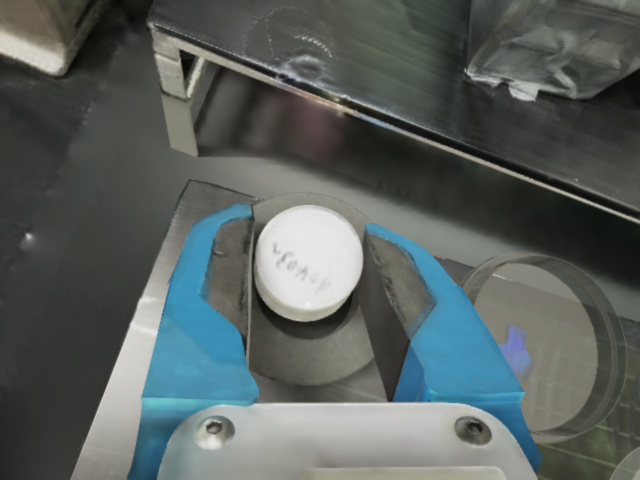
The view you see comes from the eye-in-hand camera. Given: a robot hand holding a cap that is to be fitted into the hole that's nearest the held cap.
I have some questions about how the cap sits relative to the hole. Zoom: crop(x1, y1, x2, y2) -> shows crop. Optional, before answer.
crop(180, 160, 430, 410)
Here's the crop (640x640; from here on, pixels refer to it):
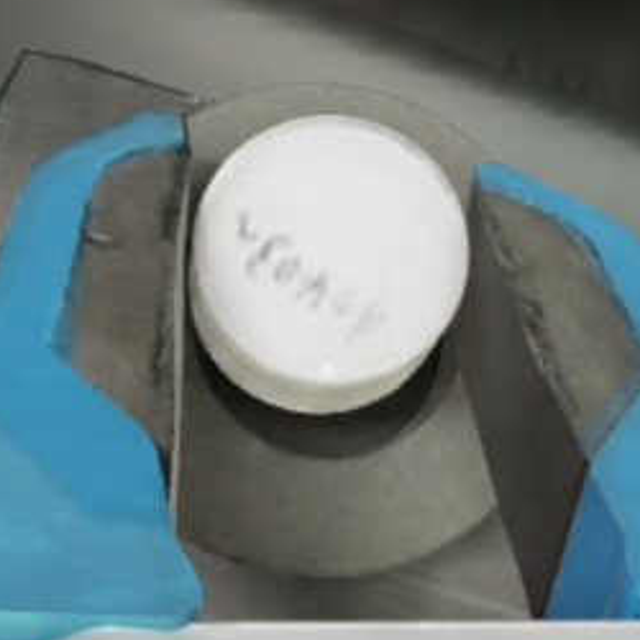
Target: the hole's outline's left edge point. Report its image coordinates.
[190, 310]
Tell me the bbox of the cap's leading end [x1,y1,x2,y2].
[188, 159, 447, 413]
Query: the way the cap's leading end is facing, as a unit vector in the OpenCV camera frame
[-0.10, 0.28, 0.96]
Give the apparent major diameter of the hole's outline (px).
281 px
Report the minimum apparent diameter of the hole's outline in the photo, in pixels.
271 px
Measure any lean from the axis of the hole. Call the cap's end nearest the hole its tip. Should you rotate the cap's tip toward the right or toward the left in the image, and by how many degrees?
Toward the left, 7°
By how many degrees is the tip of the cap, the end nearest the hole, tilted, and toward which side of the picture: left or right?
7° to the right
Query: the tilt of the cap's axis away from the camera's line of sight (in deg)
13 degrees
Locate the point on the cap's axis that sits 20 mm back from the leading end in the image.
[330, 252]
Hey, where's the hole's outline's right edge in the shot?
[466, 321]
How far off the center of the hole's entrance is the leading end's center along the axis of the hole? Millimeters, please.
Can't tell exactly when looking along the axis: probably 0 to 14 mm. A side view would help.
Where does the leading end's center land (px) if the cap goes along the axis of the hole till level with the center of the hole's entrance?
[309, 292]
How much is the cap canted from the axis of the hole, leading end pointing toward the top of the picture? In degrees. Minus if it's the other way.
-1
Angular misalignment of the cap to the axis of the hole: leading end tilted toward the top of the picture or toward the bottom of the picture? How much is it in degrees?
down, 1 degree
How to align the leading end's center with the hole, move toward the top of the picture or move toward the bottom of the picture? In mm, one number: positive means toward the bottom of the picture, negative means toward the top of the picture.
4
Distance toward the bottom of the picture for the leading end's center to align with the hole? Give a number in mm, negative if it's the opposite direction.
4
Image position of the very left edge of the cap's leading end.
[188, 280]
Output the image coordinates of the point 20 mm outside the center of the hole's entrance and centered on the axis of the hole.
[358, 293]
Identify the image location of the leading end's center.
[319, 282]
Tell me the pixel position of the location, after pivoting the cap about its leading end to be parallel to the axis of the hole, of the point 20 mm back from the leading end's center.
[346, 255]
